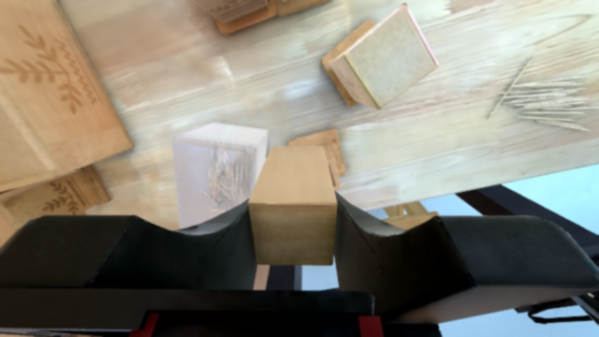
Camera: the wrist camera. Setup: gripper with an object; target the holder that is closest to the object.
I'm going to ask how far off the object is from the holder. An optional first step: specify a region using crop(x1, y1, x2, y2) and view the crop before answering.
crop(230, 120, 390, 280)
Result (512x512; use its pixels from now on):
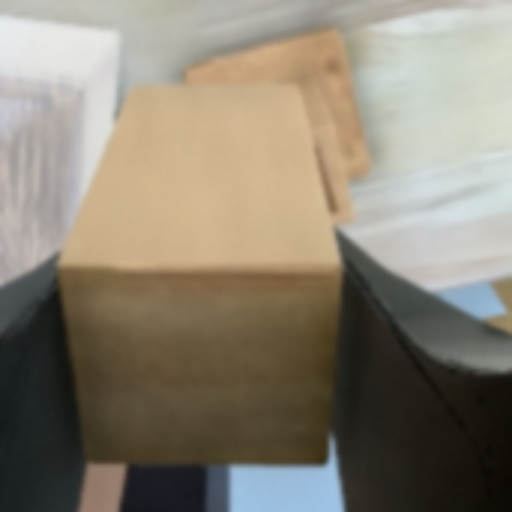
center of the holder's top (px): (289, 188)
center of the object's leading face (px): (216, 161)
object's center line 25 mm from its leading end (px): (213, 209)
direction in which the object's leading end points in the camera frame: [0.02, -0.43, 0.90]

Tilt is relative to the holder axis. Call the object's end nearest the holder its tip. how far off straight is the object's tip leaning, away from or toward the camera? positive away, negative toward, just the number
-3°

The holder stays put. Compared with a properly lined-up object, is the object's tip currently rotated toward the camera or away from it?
The tip is rotated 3° toward the camera.

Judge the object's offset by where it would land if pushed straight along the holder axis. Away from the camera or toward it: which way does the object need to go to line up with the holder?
away

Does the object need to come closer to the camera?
No.

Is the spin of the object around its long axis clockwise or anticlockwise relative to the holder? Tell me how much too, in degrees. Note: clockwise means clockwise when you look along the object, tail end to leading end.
clockwise, 15°

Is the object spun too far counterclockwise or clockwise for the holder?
Clockwise

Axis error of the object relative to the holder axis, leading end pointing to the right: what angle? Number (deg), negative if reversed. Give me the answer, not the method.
0

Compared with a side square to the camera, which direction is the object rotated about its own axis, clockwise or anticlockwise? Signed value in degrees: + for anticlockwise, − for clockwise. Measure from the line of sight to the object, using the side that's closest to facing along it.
4
